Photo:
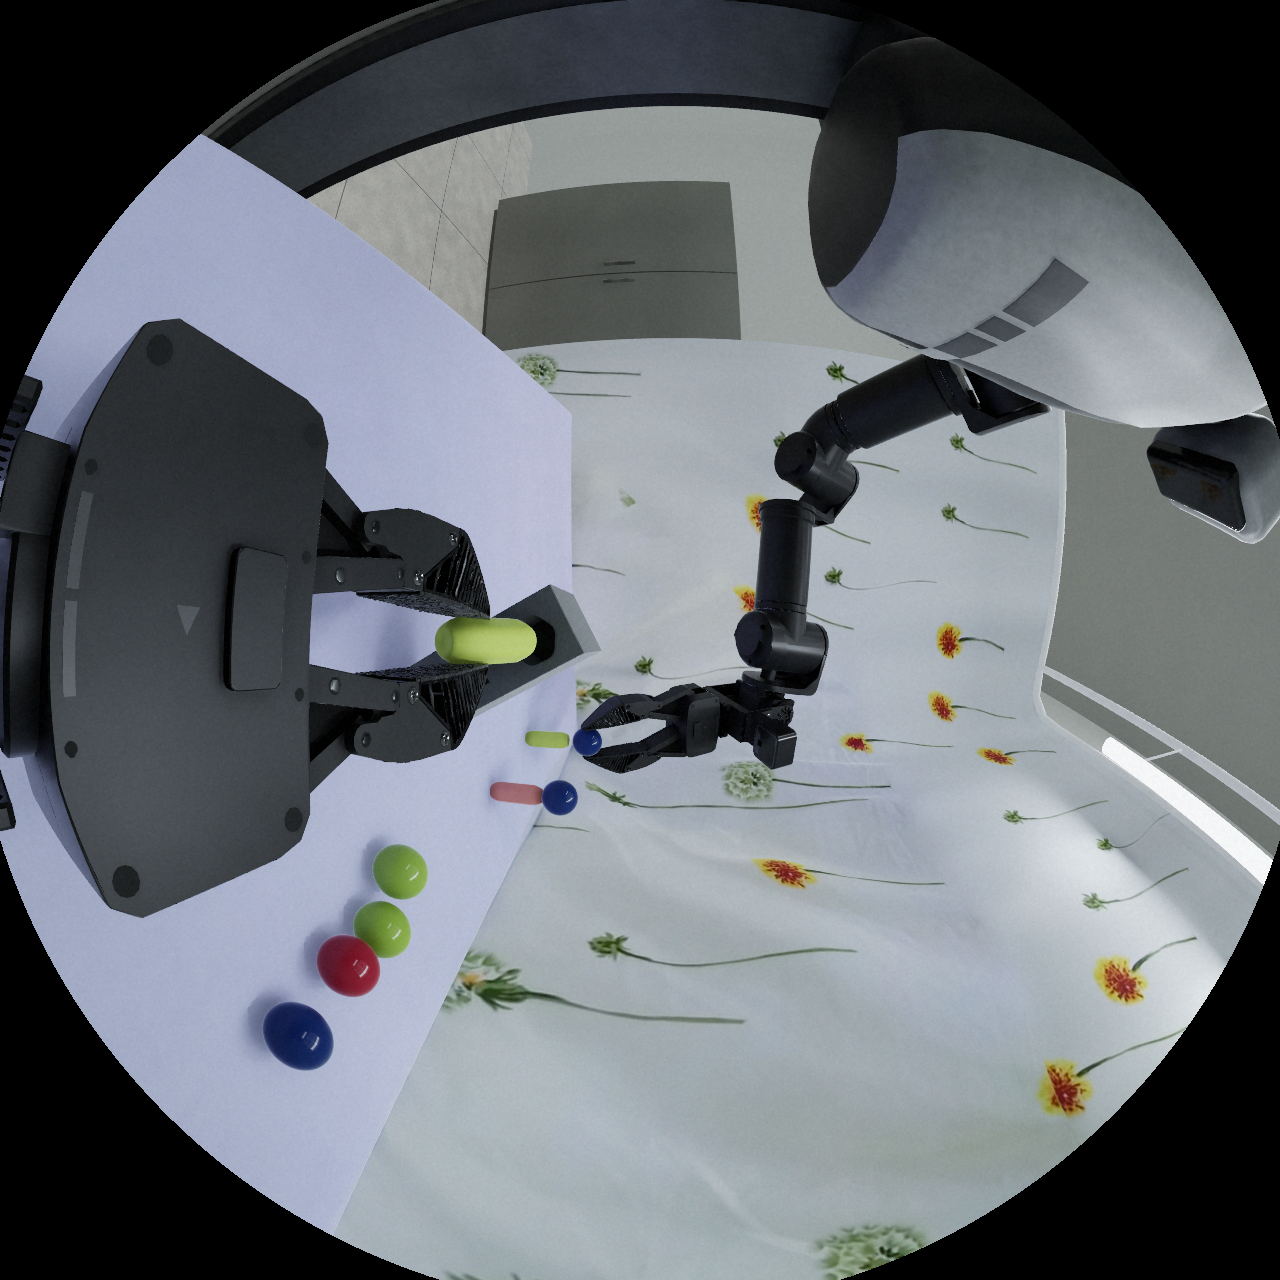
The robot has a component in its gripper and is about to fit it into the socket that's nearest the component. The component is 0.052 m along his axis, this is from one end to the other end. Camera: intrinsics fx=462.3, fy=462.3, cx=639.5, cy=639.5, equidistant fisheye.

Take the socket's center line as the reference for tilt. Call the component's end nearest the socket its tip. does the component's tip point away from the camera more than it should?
no
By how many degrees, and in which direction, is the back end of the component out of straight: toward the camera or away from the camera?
23°, away from the camera
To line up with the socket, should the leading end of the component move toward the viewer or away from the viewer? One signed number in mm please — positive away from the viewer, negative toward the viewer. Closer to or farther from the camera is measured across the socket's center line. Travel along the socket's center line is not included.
0
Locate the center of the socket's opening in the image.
(532, 640)
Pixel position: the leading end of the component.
(526, 640)
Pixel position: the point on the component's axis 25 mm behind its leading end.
(490, 640)
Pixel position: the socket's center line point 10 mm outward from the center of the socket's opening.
(526, 640)
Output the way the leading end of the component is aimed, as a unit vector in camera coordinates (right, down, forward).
[0.46, 0.00, 0.89]
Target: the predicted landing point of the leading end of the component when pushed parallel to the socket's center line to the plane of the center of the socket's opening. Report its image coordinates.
(532, 640)
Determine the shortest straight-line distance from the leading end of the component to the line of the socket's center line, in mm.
0 mm
